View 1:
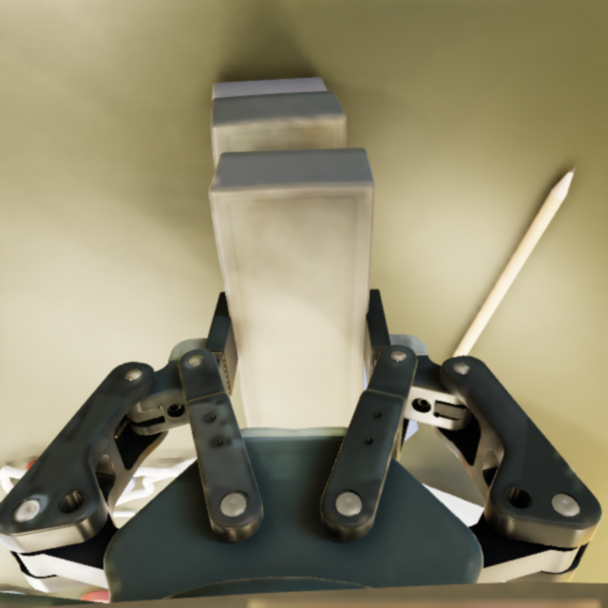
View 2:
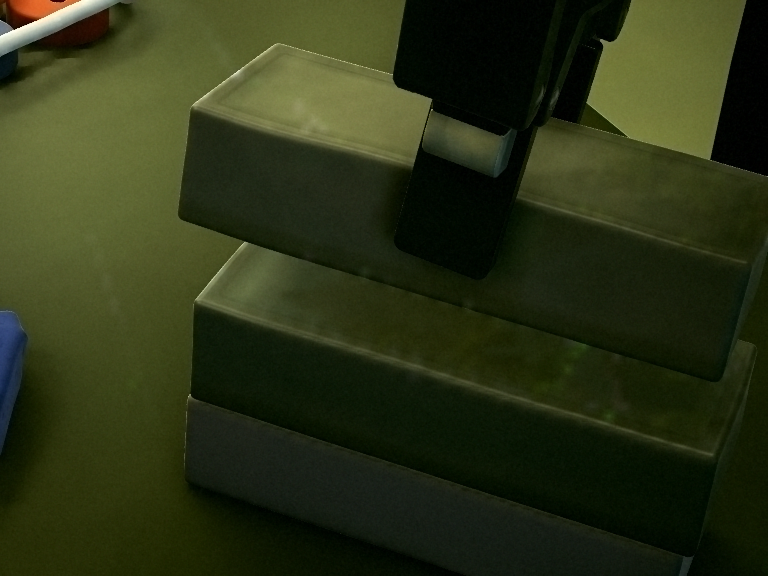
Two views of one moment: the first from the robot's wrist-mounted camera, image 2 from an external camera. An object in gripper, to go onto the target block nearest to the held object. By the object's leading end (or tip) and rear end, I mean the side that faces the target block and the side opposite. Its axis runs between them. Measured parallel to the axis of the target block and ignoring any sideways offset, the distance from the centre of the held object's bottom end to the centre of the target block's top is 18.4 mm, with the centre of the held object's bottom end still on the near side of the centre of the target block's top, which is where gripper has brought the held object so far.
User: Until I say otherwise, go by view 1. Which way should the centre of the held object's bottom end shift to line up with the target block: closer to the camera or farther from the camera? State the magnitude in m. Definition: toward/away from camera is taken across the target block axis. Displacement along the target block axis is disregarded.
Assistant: Closer, 0.0038 m
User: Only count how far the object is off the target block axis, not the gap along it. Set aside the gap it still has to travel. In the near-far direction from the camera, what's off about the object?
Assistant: It's too far from the camera.
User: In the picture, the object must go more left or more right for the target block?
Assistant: More left
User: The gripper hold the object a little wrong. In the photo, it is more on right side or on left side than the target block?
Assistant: Right side
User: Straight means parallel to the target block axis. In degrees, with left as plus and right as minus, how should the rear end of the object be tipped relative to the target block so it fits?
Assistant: -6°
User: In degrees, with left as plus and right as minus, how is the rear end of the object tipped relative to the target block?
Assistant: +6°
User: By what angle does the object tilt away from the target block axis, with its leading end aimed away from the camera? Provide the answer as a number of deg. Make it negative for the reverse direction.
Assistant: 2
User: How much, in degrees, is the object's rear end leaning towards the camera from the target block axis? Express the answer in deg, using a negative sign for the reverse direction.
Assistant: 2
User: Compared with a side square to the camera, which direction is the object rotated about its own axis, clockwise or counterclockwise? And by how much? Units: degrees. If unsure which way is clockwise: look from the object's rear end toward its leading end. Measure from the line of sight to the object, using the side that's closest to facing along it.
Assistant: Counterclockwise, 2°
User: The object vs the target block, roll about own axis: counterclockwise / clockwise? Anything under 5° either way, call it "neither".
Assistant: neither
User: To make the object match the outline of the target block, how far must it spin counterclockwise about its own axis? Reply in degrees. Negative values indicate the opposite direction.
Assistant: -1
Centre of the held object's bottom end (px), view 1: (299, 293)
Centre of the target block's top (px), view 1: (286, 261)
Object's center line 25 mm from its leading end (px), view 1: (299, 333)
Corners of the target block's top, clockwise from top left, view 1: (207, 124), (347, 114), (340, 355), (243, 365)
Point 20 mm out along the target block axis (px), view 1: (291, 289)
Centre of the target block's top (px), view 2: (479, 322)
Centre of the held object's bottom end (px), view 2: (470, 259)
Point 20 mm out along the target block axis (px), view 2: (490, 250)
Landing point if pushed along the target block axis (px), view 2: (460, 325)
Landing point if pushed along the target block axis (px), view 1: (295, 267)
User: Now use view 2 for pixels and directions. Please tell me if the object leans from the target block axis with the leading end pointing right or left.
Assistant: Left
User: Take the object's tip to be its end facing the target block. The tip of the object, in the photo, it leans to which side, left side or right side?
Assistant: left
